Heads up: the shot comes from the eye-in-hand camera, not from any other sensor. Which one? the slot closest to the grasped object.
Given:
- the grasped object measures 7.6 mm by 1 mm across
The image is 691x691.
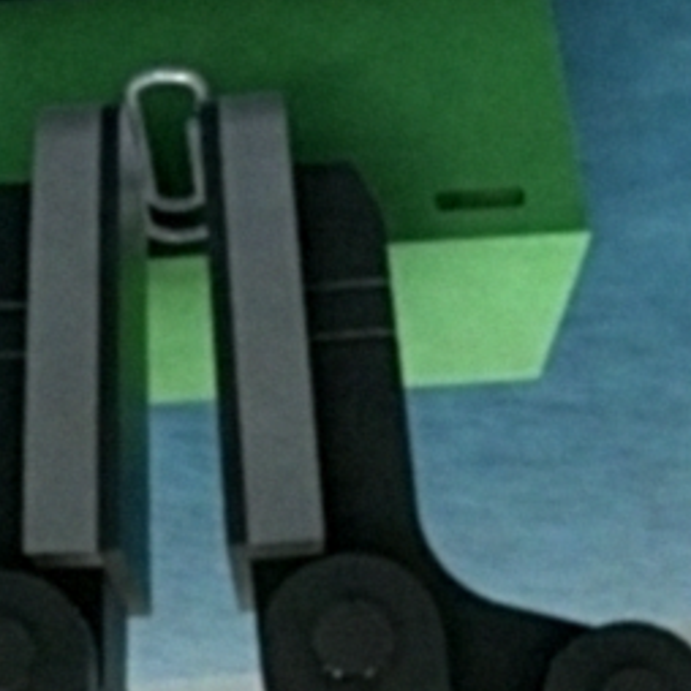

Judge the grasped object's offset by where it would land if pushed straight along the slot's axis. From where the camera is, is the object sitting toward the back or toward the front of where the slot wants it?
front
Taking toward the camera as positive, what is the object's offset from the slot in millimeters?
2 mm
